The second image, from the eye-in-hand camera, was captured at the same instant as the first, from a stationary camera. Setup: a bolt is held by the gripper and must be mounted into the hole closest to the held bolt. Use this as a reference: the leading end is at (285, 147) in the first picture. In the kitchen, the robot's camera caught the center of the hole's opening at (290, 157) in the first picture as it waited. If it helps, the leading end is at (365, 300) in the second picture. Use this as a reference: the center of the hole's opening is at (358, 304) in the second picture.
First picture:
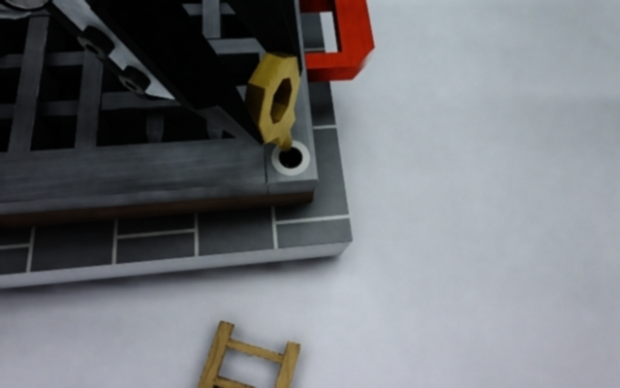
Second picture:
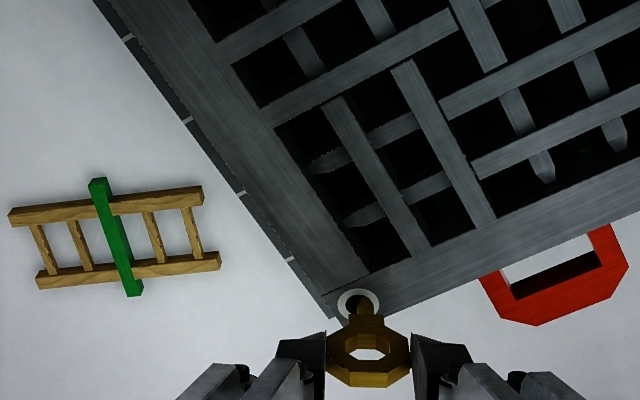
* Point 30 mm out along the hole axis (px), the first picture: (291, 118)
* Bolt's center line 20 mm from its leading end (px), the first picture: (278, 119)
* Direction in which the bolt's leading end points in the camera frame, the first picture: [0.06, 0.36, 0.93]
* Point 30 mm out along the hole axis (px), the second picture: (360, 363)
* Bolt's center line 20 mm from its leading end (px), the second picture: (366, 332)
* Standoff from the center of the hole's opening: 1.6 mm
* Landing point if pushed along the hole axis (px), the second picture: (364, 297)
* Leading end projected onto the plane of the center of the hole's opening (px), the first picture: (285, 149)
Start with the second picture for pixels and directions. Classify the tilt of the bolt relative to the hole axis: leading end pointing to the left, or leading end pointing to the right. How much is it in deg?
0°
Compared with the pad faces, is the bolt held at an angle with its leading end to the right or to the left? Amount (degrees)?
0°
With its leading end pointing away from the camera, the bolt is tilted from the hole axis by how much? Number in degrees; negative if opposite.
7
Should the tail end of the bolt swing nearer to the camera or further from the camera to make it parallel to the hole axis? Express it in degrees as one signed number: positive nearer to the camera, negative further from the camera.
-7
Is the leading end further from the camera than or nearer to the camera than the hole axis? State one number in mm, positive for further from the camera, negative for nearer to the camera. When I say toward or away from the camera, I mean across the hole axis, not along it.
-3.1
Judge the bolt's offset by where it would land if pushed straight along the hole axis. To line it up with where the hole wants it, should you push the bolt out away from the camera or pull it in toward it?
Push out
